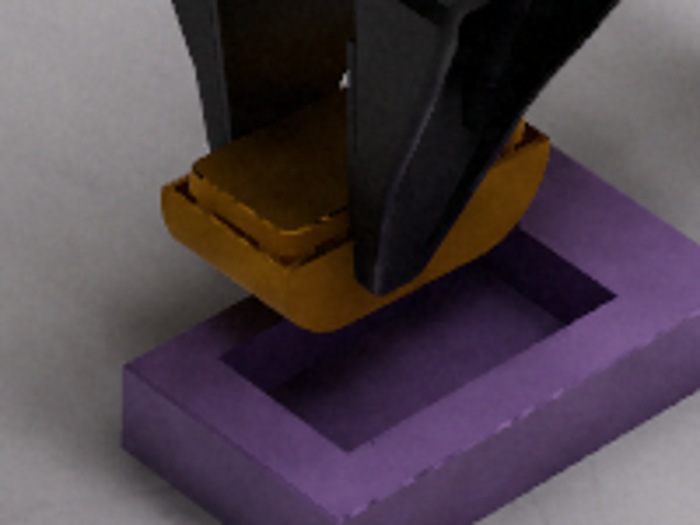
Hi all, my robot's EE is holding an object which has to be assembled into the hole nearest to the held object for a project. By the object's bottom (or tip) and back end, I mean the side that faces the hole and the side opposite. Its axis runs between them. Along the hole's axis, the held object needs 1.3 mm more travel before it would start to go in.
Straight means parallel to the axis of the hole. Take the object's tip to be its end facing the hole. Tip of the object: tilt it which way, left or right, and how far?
2° to the right
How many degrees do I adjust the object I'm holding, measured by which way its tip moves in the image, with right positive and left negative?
2°
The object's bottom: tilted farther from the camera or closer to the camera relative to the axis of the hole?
closer
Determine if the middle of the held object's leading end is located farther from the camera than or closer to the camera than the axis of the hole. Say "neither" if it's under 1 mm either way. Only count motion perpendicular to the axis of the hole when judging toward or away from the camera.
farther
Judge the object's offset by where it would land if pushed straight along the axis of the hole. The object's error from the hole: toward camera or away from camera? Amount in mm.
Away from camera, 19 mm.
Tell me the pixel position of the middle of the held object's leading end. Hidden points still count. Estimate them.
[350, 248]
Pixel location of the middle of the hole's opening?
[419, 326]
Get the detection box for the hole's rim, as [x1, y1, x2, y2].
[216, 205, 618, 453]
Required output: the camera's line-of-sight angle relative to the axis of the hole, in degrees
50 degrees
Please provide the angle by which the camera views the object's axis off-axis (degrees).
53 degrees
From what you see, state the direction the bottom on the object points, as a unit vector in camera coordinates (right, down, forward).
[-0.09, 0.79, 0.61]
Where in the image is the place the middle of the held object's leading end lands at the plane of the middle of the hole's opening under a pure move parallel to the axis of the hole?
[350, 254]
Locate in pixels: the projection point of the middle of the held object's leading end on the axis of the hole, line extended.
[419, 321]
